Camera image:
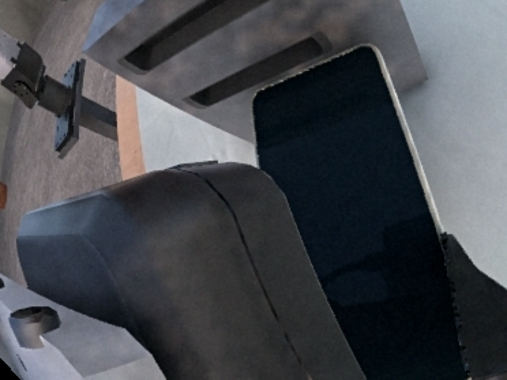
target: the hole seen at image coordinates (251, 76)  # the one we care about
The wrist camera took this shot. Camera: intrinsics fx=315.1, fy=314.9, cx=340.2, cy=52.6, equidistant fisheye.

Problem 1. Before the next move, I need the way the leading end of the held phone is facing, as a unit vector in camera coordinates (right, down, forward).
[-0.22, -0.78, 0.59]
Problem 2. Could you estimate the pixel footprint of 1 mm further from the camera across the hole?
1.1
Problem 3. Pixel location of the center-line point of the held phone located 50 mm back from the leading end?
(329, 155)
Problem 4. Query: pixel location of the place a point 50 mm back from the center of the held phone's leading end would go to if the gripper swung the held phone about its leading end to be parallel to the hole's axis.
(330, 154)
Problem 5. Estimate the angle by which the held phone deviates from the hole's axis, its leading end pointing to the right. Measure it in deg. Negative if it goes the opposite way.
0
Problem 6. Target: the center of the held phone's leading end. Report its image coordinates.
(310, 70)
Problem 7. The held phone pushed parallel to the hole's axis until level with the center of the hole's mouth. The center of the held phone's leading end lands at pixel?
(310, 68)
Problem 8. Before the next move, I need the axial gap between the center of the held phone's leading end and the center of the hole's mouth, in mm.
1.4 mm
